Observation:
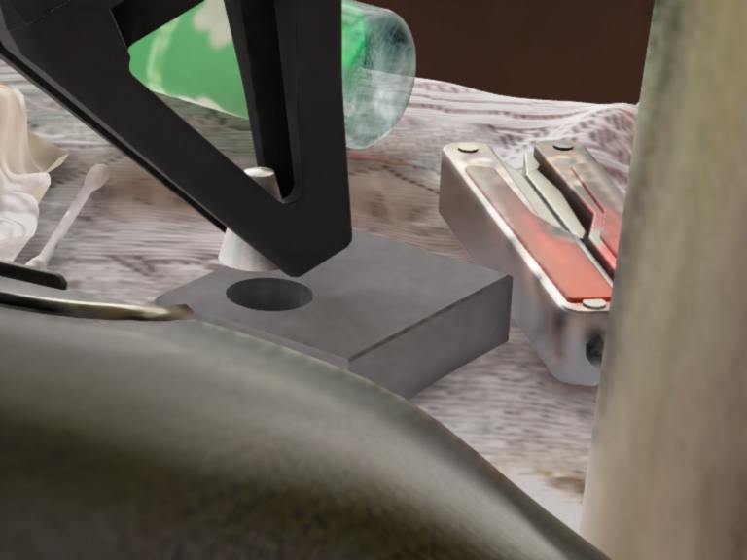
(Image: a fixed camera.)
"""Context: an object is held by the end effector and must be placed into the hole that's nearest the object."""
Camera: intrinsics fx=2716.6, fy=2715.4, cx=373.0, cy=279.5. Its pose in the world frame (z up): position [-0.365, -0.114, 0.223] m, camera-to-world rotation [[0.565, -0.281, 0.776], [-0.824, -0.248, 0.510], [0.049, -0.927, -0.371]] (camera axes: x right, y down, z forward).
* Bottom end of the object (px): [258, 258]
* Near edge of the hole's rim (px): [269, 311]
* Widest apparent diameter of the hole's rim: 88 px
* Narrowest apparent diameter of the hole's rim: 33 px
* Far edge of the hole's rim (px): [270, 277]
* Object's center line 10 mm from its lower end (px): [258, 211]
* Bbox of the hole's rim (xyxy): [225, 277, 313, 311]
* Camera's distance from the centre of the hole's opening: 54.7 cm
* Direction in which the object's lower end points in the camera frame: [-0.02, 0.93, 0.38]
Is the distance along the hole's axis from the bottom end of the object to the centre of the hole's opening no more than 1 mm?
No
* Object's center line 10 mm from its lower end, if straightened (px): [260, 211]
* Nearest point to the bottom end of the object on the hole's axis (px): [271, 255]
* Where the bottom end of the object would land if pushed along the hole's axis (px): [257, 297]
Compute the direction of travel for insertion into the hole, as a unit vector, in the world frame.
[0.00, 0.00, -1.00]
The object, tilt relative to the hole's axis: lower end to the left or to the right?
Right
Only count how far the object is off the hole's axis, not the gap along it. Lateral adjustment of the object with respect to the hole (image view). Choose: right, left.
Right
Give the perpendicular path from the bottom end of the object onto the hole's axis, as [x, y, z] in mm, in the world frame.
[3.0, -1.0, 0.0]
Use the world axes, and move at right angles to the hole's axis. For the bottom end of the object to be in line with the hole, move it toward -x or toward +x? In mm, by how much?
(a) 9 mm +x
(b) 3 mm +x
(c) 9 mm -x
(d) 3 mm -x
b
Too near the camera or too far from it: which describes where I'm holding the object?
Too near the camera.
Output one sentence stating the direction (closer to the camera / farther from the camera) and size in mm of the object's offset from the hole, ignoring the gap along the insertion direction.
The object is 2 mm closer to the camera.
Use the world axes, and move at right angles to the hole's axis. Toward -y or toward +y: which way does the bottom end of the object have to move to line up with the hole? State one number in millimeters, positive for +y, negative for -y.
-1
